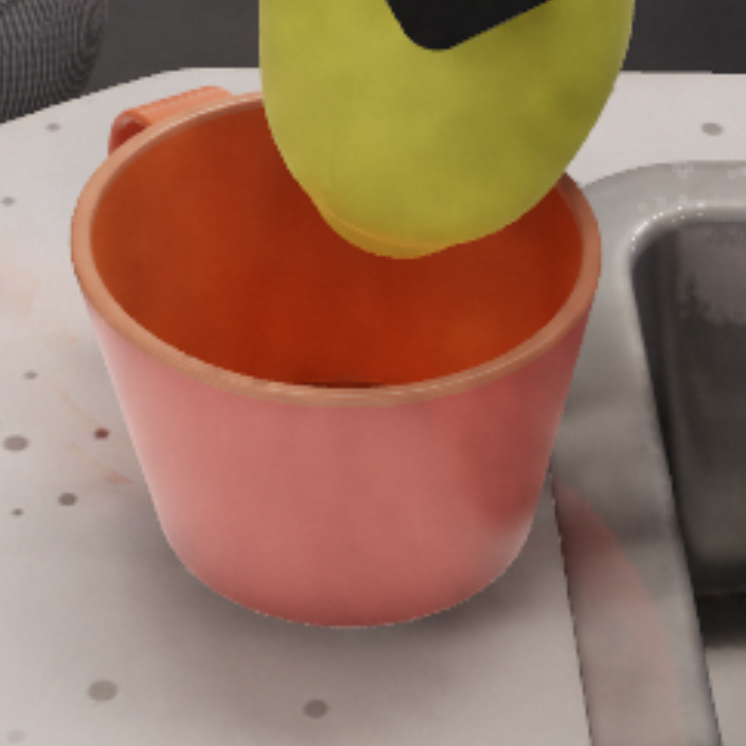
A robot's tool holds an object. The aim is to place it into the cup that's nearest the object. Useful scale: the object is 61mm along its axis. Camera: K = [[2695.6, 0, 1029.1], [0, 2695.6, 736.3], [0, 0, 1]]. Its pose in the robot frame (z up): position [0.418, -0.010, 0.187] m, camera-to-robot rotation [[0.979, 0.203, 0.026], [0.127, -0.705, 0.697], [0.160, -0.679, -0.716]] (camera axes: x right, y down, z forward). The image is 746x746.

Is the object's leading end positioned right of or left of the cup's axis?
Right
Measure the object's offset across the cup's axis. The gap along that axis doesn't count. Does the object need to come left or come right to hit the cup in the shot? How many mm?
Left, 4.5 mm
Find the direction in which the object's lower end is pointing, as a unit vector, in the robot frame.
[-0.21, -0.04, -0.98]
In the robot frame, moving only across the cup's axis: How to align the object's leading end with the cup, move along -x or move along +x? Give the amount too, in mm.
-x, 4.4 mm
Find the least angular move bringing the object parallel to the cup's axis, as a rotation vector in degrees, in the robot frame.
[2, -12, 0]
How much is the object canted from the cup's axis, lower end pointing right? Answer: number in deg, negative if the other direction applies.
-12
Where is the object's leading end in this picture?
(382, 229)
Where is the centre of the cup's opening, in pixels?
(341, 231)
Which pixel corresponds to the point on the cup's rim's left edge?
(89, 225)
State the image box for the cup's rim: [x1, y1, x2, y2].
[92, 94, 583, 386]
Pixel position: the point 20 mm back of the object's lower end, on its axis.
(420, 85)
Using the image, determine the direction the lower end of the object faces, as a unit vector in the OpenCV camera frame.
[-0.36, 0.65, 0.67]
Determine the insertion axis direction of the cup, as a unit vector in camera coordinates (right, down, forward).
[-0.16, 0.68, 0.72]
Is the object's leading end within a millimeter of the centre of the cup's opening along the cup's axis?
Yes
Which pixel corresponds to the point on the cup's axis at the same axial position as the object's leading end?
(341, 227)
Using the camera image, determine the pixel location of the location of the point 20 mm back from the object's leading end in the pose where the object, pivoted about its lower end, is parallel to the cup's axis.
(380, 77)
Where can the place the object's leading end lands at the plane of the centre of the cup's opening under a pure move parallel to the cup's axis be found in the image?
(382, 234)
